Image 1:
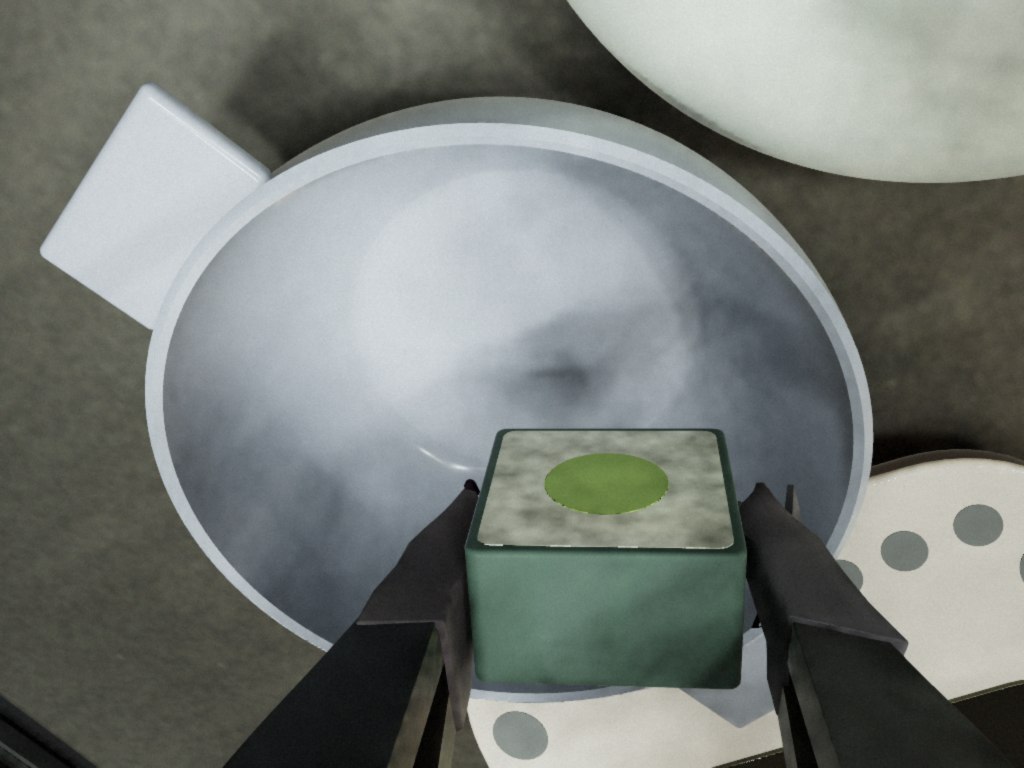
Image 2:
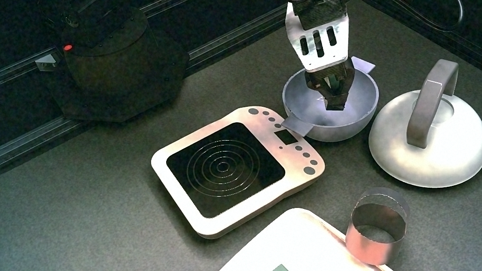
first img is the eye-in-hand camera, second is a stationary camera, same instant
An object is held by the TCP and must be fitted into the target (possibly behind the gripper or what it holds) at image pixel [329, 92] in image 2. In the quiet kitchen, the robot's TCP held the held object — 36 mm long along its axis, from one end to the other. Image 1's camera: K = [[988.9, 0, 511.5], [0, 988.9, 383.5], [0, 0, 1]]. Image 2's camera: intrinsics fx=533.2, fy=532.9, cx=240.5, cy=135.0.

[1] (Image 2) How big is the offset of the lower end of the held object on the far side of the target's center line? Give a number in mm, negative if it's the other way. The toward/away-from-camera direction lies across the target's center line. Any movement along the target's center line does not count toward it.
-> -18
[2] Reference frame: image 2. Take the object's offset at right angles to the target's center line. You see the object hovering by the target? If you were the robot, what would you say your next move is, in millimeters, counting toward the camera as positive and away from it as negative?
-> -18 mm
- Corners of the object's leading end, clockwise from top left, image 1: [497, 426], [723, 426], [719, 542], [504, 539]
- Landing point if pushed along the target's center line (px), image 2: [332, 102]
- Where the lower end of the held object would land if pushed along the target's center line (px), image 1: [610, 474]
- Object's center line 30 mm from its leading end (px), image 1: [605, 593]
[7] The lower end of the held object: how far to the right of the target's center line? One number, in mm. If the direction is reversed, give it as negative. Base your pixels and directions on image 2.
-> 3
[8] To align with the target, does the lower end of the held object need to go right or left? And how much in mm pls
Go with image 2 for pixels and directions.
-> Left, 3 mm
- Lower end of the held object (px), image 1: [609, 485]
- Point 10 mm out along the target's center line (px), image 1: [492, 514]
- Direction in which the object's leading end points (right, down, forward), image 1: [0.11, -0.40, 0.91]
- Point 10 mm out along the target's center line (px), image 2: [329, 86]
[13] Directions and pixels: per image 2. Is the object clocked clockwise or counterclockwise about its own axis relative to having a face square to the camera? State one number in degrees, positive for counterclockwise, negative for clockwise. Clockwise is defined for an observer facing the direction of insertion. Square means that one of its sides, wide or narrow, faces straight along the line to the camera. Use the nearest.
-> 19
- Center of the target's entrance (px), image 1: [498, 474]
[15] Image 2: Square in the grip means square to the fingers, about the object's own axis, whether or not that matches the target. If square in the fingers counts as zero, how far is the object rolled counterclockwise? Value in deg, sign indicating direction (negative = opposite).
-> 0
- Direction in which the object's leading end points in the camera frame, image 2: [-0.06, 0.69, 0.72]
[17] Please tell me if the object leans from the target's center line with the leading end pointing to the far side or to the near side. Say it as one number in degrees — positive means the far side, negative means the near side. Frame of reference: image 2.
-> -2
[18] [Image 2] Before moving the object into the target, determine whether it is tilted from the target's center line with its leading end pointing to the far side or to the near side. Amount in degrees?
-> Near side, 2°
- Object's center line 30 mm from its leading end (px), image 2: [336, 82]
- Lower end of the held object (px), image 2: [332, 101]
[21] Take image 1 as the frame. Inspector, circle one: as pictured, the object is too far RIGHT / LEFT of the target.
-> Right
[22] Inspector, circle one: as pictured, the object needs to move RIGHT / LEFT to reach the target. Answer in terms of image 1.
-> Left
